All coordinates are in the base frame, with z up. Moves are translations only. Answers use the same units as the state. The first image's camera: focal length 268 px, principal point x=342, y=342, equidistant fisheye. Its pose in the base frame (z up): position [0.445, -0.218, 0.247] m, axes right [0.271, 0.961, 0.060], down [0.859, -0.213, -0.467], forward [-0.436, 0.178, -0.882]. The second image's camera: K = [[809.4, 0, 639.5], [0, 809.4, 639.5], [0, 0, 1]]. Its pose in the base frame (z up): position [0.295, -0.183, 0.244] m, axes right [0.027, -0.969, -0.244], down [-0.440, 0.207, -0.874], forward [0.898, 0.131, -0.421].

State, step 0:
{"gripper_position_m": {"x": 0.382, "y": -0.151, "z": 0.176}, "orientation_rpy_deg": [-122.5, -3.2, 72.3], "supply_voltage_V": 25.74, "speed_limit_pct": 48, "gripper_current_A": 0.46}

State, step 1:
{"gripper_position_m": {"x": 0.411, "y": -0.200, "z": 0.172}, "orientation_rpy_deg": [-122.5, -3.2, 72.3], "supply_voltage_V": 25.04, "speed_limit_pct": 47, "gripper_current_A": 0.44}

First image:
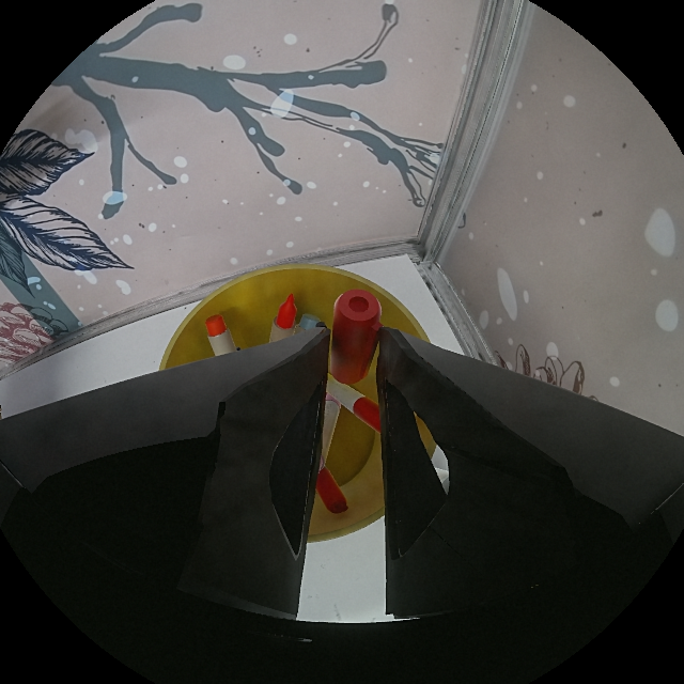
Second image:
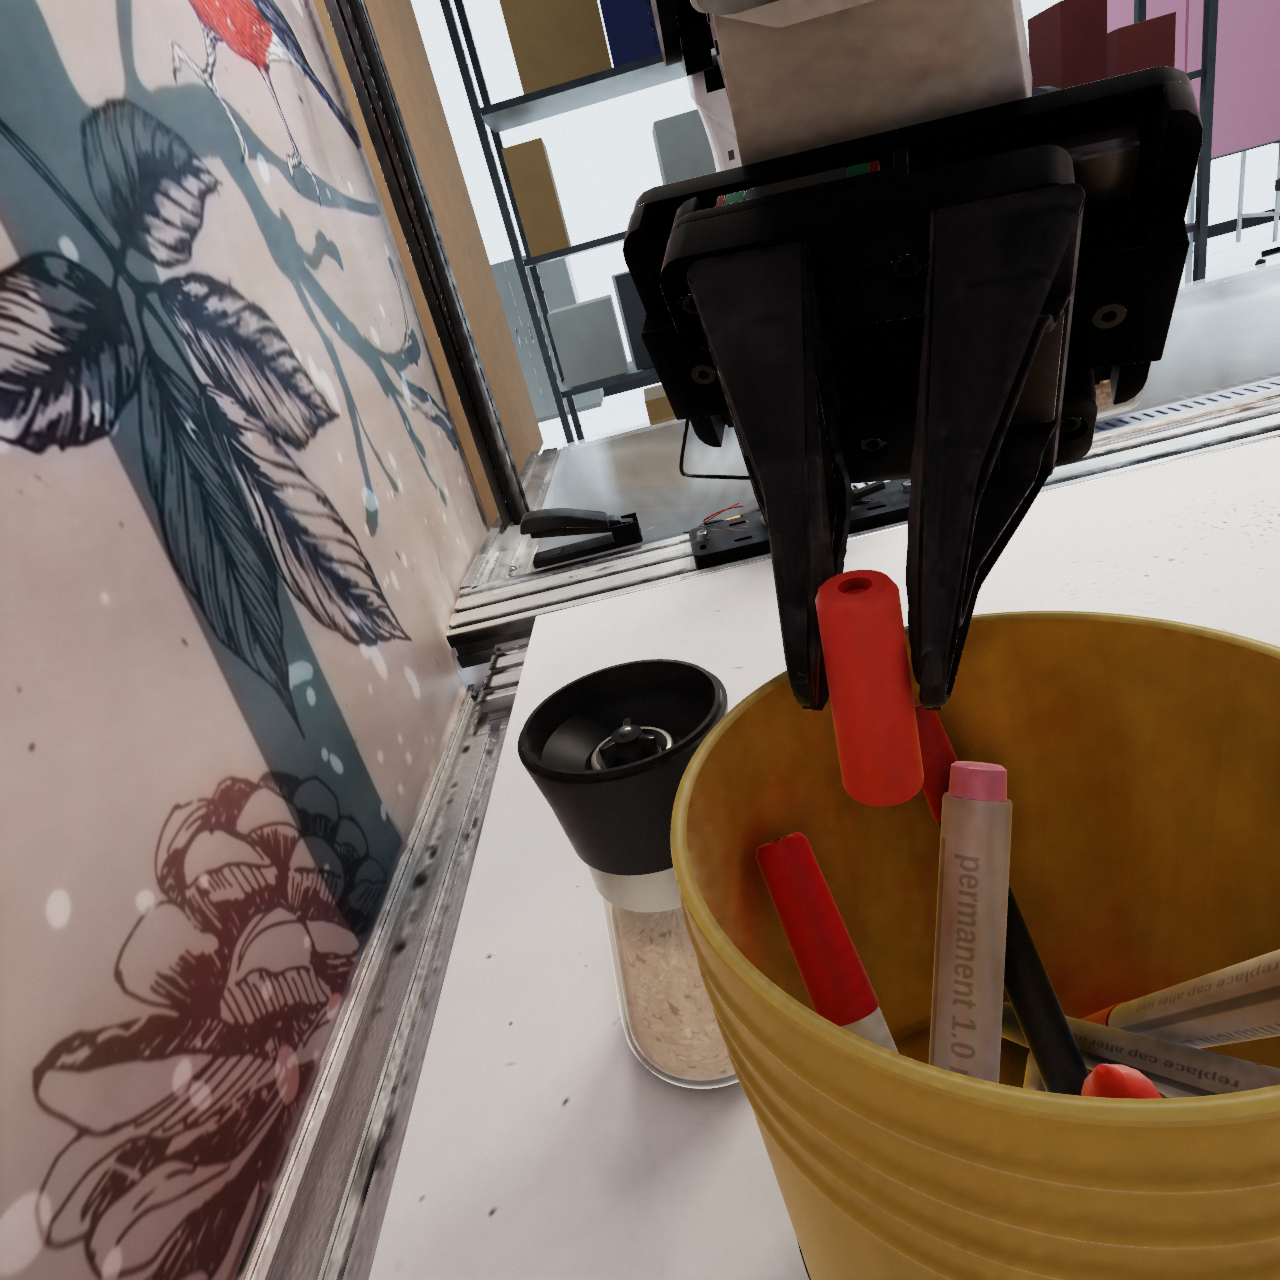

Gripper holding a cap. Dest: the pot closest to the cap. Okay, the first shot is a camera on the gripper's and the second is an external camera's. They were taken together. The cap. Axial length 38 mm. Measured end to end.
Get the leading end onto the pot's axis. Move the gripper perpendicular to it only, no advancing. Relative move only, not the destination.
{"x": -0.001, "y": -0.022, "z": 0.000}
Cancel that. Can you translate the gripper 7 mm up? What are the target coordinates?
{"x": 0.411, "y": -0.200, "z": 0.179}
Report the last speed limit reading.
47%
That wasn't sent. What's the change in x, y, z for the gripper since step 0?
{"x": 0.029, "y": -0.049, "z": -0.004}
